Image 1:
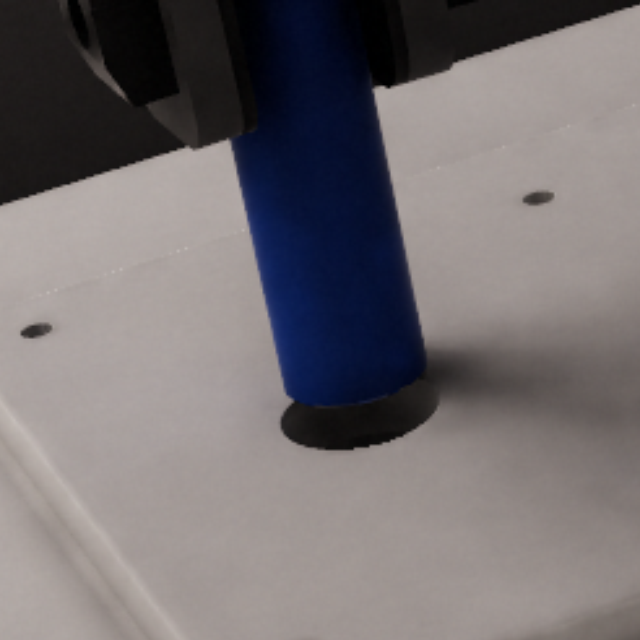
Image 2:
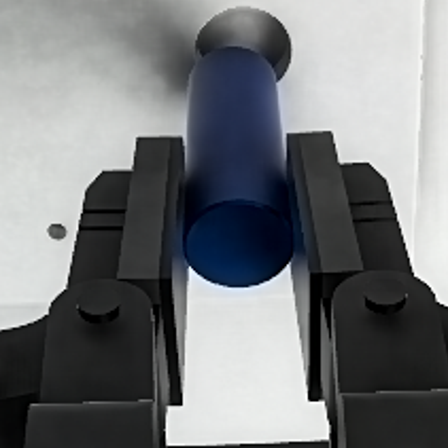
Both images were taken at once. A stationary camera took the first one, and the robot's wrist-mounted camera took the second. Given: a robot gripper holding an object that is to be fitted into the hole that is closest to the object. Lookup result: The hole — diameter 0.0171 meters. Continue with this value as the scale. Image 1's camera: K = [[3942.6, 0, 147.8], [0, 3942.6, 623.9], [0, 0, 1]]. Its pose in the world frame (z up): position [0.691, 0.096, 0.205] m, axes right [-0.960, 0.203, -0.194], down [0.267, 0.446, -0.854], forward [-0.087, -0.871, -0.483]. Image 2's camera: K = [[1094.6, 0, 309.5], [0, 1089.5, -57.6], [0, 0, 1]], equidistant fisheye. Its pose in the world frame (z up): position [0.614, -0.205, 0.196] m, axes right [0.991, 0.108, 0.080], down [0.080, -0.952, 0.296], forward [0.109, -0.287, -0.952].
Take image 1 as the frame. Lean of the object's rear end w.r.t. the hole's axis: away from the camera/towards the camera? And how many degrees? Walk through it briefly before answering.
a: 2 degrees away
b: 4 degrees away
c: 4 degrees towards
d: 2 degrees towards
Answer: If it were straight, the object would be seen about 64° from end-on
It's seen about 68° from end-on
Its rear end leans 68 - 64 = 4° away from the camera, so its leading end points towards the camera
Answer: b

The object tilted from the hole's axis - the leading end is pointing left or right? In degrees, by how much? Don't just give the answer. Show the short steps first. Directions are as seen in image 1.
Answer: Leading end at (356, 378)
30 mm back along its center line: (303, 122)
If it were straight, that would be at (308, 127)
The difference has a component of 4.8 px left
At about 9.43 px/mm, that's 4.8 / 9.43 = 0.5 mm
Its rear end leans asin(0.5 / 30) = 1° that way, so its leading end points right
Answer: Right, 1 degree

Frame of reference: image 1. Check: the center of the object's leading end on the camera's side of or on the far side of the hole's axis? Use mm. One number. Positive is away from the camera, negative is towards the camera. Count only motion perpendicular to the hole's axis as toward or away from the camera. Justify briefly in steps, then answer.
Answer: Image 1: leading end at (356, 378), hole at (359, 410)
Image 2: leading end at (232, 84), hole at (243, 52)
Let g be the gap along the axis, d the offset away from image 1's camera, and s the offset to the right in image 1
s ≈ 0.3 mm
In image 1 it looks 3.5 mm out along the axis: 0.9 g + 0.45 d = 3.5
In image 2 it looks 5.8 mm out along the axis: 0.39 g + 0.88 d - 0.28 s = 5.8
Solving: g = 0.7 mm, d = 6.4 mm
Answer: +6.4
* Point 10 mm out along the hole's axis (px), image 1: (343, 328)
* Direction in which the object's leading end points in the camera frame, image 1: [0.21, 0.88, 0.43]
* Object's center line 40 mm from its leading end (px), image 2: (237, 211)
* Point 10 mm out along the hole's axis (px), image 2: (244, 74)
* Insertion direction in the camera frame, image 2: [-0.08, -0.30, 0.95]
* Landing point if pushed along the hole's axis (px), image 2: (232, 83)
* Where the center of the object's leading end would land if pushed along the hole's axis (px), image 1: (357, 384)
